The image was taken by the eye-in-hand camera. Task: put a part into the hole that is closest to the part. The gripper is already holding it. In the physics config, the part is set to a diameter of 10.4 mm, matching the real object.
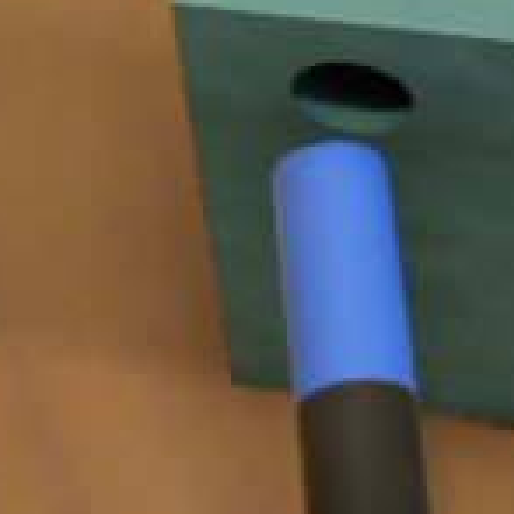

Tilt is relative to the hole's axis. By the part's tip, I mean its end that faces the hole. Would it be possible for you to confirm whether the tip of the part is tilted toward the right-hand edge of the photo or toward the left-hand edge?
It is tilted toward the left-hand edge.
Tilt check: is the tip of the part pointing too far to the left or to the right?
left
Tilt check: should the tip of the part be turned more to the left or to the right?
right
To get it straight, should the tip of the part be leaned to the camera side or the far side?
Lean it 2° to the camera side.
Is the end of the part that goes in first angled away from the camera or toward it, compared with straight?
away
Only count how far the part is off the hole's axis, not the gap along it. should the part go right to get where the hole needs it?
yes
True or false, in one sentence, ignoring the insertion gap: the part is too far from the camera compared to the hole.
True, it is too far from the camera.
